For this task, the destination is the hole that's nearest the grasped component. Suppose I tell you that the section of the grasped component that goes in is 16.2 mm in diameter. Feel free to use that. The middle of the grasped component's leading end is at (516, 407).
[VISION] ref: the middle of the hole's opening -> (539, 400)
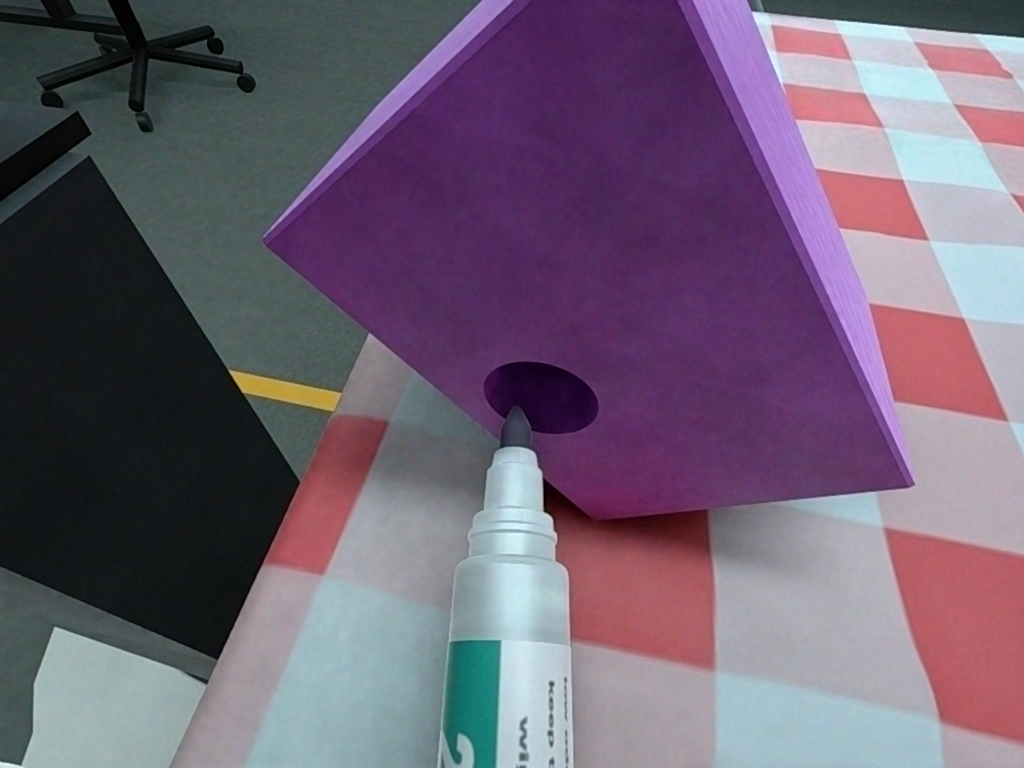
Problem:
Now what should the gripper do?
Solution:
Swing the grasped component's tail end 12° left and 5° towards the camera, pivoting on its leading end. Shift the grasped component 3.5 mm right. Then push it straight in.
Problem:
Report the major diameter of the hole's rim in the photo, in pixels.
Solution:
118
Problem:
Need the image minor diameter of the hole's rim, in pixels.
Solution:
69
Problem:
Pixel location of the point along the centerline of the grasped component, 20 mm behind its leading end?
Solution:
(513, 525)
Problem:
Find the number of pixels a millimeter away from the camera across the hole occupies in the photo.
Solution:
3.4
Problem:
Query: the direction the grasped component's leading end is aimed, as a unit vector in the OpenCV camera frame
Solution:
[0.03, -0.86, 0.51]
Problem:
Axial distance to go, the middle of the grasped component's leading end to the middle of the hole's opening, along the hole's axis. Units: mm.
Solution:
2.8 mm
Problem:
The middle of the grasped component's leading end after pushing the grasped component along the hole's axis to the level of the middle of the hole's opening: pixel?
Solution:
(520, 394)
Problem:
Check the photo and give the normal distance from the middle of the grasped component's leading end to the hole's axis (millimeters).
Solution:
3.5
